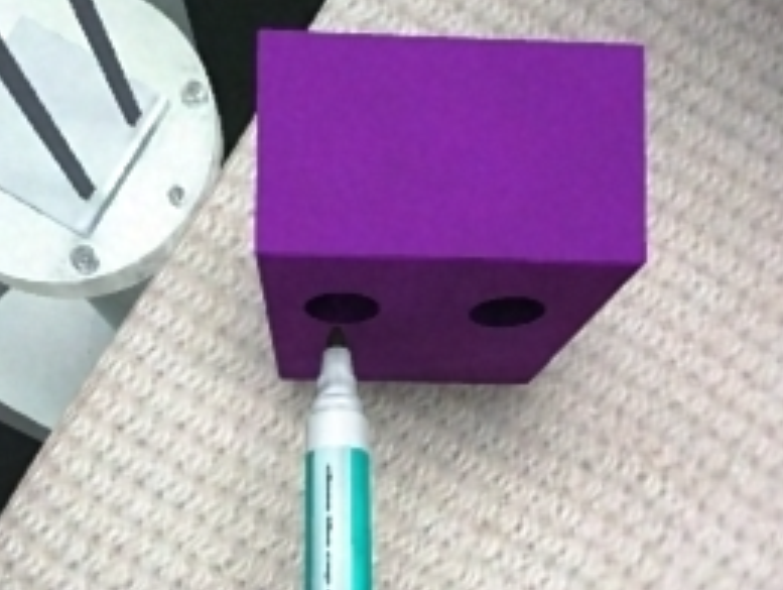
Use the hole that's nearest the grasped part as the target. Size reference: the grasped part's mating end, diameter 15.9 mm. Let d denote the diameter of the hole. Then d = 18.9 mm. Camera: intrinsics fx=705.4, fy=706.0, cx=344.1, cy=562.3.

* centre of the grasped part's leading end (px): [336, 327]
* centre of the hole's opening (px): [341, 308]
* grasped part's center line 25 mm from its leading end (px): [337, 416]
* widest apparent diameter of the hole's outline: 76 px
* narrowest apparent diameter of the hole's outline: 31 px
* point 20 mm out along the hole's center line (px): [340, 388]
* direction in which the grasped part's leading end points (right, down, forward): [-0.01, -0.97, 0.24]
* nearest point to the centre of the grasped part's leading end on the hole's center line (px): [341, 315]
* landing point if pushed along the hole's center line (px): [336, 320]
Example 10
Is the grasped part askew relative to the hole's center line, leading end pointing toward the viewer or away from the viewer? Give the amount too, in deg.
11° away
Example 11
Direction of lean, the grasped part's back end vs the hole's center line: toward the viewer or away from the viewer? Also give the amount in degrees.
11° toward
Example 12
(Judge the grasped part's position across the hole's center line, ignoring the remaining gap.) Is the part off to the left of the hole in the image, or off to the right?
It's off to the left.
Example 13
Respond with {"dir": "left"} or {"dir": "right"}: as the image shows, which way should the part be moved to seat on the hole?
{"dir": "right"}
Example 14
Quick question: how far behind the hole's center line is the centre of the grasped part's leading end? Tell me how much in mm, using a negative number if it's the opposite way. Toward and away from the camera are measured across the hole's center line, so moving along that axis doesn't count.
7.7
